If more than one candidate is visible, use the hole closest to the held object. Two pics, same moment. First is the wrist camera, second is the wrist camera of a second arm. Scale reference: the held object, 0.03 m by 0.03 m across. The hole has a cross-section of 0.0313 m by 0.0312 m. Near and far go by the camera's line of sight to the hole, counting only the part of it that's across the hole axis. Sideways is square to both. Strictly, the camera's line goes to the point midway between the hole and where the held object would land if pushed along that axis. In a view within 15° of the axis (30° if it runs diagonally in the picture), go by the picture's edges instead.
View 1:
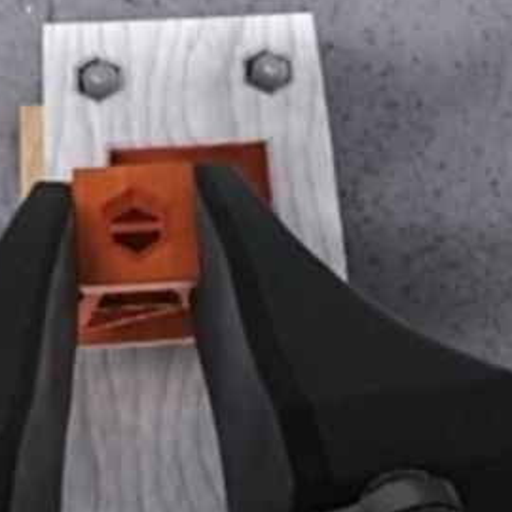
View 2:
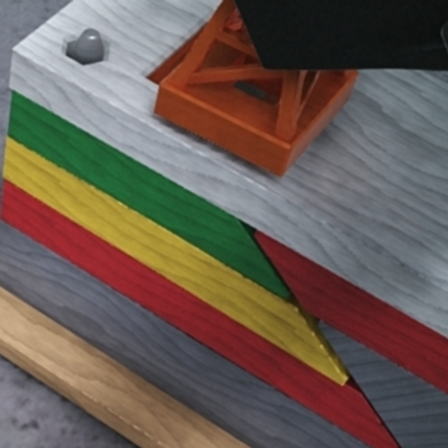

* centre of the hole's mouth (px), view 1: (194,221)
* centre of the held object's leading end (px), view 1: (134,265)
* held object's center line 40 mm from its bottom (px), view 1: (135,224)
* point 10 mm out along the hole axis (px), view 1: (199,212)
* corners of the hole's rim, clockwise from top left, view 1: (106,144), (270,136), (286,297), (113,309)
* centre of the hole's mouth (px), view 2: (242,71)
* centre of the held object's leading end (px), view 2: (250,108)
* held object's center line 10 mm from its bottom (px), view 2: (262,68)
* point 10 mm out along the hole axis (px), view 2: (255,32)
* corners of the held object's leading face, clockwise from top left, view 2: (151,114), (224,44), (348,102), (280,180)
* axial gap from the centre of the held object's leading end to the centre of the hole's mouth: 0.002 m
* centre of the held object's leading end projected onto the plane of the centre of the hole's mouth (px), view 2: (248,116)
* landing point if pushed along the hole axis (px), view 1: (134,266)
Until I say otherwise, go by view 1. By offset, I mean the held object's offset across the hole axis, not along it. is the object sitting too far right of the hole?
no
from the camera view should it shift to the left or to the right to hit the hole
to the right
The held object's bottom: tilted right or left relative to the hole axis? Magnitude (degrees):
0°
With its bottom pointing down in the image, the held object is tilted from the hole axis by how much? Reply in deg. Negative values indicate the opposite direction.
2
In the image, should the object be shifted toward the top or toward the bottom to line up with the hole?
Toward the top
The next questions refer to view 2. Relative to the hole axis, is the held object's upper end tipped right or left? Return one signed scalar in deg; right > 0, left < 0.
-2
